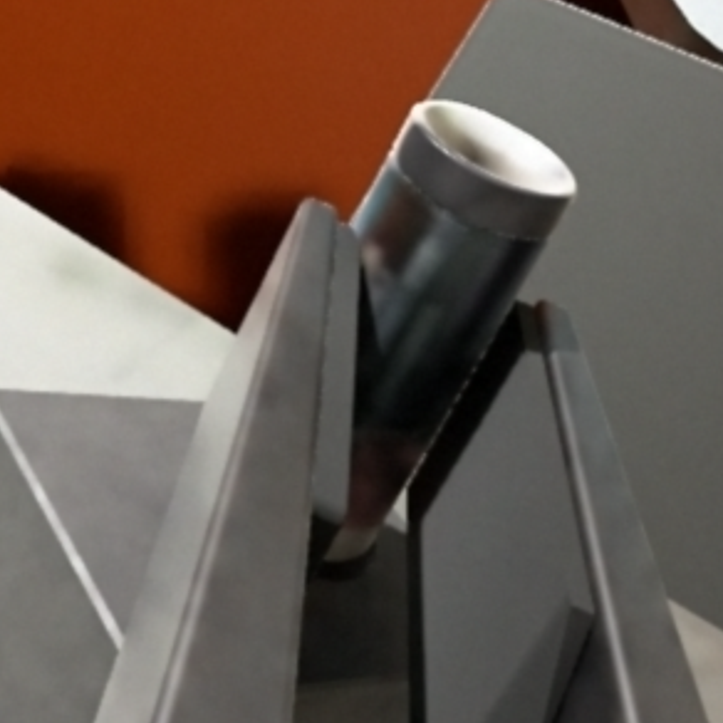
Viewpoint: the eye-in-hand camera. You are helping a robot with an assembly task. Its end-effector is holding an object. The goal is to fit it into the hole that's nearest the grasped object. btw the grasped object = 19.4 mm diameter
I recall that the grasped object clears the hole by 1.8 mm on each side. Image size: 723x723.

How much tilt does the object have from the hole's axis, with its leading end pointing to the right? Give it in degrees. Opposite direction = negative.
0
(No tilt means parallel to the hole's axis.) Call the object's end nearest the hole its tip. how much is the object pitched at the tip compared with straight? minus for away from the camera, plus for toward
-5°
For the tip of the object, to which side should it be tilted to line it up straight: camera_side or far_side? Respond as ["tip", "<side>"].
["tip", "camera_side"]
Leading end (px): [300, 503]
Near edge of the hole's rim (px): [266, 557]
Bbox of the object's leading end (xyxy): [227, 448, 372, 563]
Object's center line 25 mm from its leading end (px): [388, 342]
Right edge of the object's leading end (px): [370, 545]
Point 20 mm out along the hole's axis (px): [365, 381]
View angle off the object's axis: 55 deg
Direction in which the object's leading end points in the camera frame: [-0.39, 0.83, 0.40]
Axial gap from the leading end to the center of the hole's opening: 2 mm
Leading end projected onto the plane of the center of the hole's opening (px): [293, 515]
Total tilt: 5 deg
